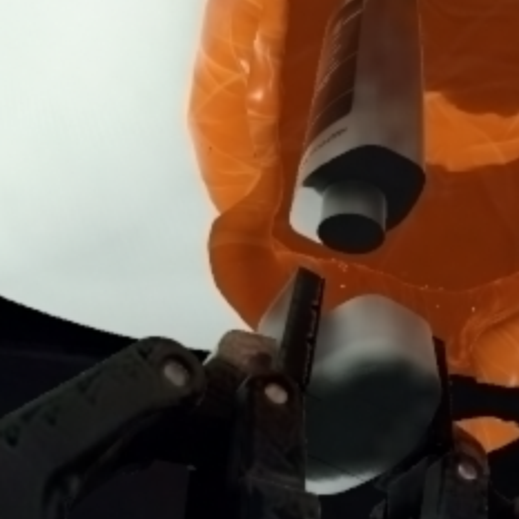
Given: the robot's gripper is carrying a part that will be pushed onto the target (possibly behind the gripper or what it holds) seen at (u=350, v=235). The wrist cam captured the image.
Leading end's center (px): (347, 371)
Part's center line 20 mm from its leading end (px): (346, 431)
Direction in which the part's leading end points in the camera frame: [0.05, -0.32, 0.94]
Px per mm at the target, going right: 3.8
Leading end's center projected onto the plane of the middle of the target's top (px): (358, 247)
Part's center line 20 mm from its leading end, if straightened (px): (339, 451)

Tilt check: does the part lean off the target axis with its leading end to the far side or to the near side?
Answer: Far side

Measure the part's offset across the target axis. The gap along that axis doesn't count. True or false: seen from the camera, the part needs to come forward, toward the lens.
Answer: True

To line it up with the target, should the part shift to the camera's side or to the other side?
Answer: the camera's side

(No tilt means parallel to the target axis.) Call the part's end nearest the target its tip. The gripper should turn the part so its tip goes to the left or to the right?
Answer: So the tip goes to the right.

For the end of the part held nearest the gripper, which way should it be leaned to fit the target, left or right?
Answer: left
